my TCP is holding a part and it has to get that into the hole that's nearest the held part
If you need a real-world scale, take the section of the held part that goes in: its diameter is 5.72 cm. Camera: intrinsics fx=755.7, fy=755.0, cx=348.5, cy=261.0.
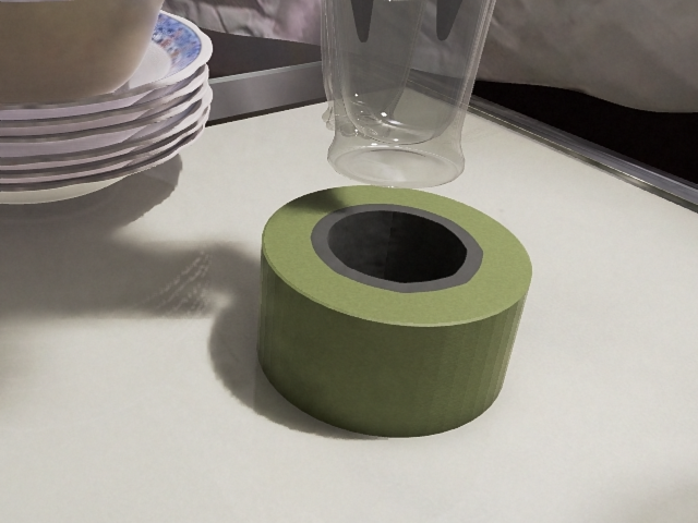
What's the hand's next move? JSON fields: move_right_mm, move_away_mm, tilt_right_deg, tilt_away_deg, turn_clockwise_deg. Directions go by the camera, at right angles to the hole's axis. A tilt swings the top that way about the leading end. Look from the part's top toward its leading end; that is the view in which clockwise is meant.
{"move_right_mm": 5.5, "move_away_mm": -10.1, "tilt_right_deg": 4, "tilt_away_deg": -5, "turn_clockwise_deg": 0}
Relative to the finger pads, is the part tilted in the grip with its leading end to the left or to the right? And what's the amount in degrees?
0°
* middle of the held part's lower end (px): (395, 166)
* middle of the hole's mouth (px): (397, 244)
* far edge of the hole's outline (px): (401, 211)
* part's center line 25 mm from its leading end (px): (400, 107)
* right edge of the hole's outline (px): (467, 254)
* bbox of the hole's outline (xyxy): [326, 210, 467, 283]
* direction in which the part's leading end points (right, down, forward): [-0.05, 0.90, 0.43]
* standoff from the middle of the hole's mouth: 31 mm
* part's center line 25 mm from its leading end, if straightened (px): (403, 109)
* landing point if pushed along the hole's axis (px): (386, 231)
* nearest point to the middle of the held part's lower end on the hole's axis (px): (407, 178)
